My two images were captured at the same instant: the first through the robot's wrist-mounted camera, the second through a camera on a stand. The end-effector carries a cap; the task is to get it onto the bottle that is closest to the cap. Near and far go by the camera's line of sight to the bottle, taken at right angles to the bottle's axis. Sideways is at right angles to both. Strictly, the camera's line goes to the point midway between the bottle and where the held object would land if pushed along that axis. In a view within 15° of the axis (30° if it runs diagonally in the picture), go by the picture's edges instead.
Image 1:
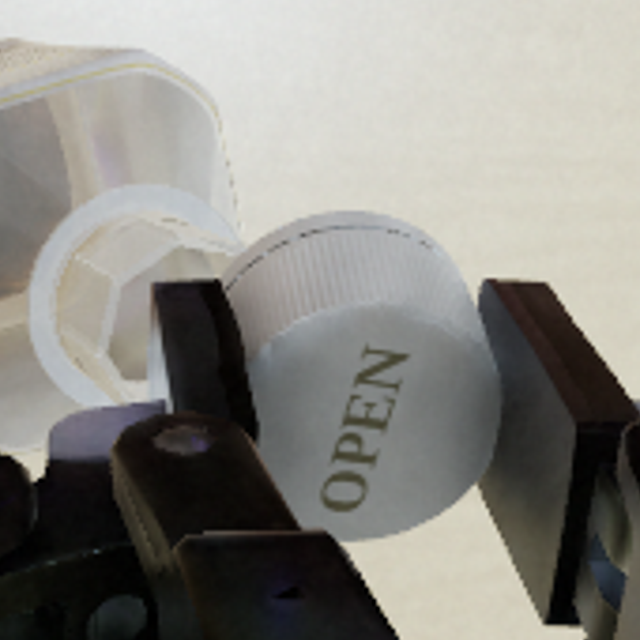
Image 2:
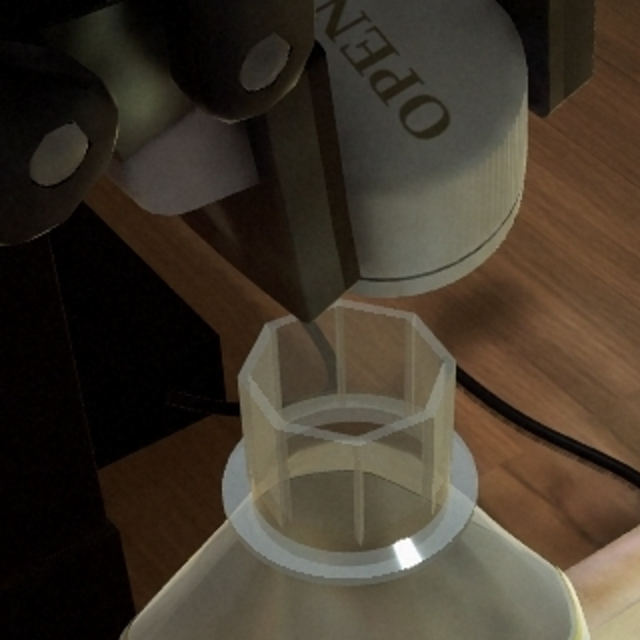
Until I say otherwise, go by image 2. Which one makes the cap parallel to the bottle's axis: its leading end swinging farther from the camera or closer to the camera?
closer
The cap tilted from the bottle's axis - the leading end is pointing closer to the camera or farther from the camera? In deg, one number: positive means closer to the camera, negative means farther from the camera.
-22.3
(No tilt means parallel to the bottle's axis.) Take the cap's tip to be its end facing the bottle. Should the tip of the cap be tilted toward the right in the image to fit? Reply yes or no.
no
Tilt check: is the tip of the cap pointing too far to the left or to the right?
right
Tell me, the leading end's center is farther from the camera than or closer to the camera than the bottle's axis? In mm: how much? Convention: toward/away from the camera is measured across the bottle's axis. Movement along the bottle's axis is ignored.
farther, 9.0 mm
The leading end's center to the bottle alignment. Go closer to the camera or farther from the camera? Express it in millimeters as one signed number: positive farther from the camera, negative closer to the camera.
-9.0
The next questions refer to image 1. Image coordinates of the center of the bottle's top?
(192,332)
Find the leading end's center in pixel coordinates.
(334,334)
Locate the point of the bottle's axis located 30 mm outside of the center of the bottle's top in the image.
(289,390)
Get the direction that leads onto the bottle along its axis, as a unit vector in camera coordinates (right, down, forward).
[-0.26, -0.28, 0.92]
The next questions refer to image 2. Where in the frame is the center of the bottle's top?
(348,368)
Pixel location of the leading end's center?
(387,177)
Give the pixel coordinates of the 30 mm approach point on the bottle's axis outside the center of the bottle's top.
(342,156)
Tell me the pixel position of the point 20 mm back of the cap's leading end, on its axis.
(380,70)
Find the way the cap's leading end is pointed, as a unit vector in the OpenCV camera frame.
[-0.02, 0.36, 0.93]
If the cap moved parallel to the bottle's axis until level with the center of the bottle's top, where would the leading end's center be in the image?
(387,318)
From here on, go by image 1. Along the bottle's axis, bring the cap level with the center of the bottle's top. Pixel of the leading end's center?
(262,300)
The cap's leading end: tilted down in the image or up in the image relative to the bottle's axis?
up
